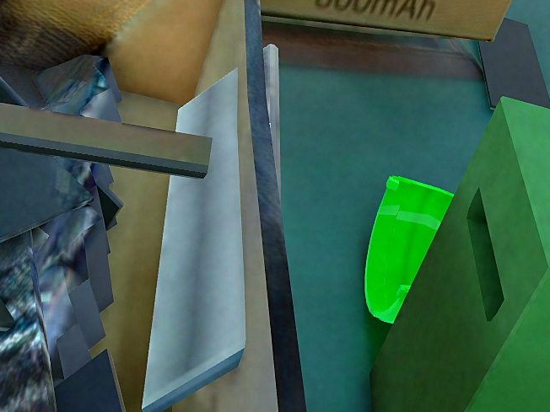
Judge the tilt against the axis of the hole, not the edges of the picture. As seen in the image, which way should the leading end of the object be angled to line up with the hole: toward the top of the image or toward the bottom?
bottom
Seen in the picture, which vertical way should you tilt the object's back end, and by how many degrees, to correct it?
Up, 4°
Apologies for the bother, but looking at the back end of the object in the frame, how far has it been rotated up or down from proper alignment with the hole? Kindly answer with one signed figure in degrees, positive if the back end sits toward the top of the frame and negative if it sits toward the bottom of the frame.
-4°
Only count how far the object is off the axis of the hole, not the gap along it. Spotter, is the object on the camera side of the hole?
Yes
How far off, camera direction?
5 mm too close to the camera.
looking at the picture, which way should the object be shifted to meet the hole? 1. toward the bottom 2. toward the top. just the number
1
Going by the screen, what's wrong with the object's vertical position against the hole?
It's high
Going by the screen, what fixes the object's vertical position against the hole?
Bring it lower
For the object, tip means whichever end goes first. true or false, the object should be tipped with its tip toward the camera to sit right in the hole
false
